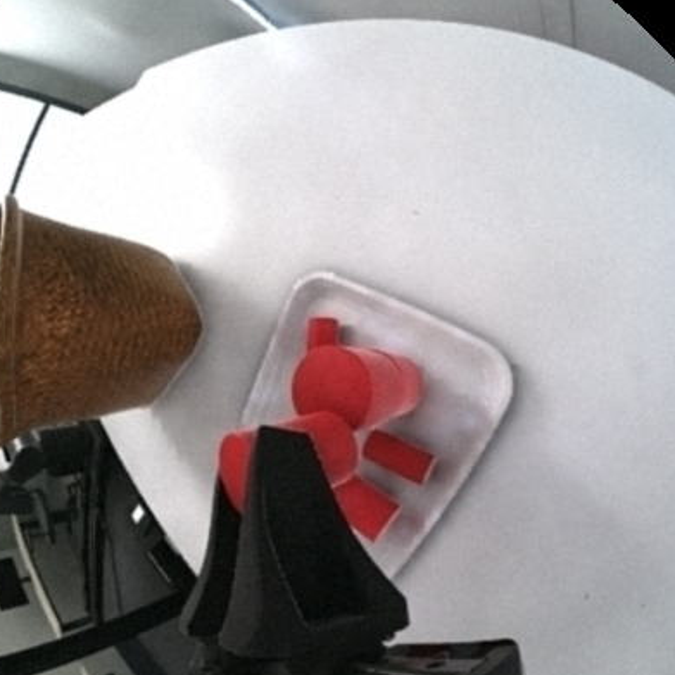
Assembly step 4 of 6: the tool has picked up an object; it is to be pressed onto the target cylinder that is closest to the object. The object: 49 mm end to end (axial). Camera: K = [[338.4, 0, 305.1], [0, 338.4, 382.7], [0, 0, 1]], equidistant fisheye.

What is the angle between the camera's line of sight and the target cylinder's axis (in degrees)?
30 degrees

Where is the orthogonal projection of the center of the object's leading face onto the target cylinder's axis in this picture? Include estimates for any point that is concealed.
[322, 391]

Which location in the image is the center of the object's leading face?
[329, 447]

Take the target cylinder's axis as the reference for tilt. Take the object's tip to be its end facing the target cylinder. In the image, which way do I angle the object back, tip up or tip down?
Tip down

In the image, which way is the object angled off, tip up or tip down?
Tip up

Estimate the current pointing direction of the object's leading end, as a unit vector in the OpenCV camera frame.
[0.74, -0.12, 0.67]

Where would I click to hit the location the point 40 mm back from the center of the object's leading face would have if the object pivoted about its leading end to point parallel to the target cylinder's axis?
[275, 465]

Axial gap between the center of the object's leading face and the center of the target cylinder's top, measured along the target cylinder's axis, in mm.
5.4 mm

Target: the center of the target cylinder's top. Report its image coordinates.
[328, 391]

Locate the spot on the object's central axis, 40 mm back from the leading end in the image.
[259, 471]

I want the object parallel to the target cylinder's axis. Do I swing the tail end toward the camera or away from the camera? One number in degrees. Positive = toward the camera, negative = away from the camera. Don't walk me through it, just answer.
15

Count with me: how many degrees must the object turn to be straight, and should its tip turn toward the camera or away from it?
15 degrees, away from the camera.

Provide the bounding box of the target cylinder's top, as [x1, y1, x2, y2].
[290, 344, 371, 437]

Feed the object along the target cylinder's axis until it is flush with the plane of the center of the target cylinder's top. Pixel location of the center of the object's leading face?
[335, 445]

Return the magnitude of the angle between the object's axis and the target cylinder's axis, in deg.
15 degrees
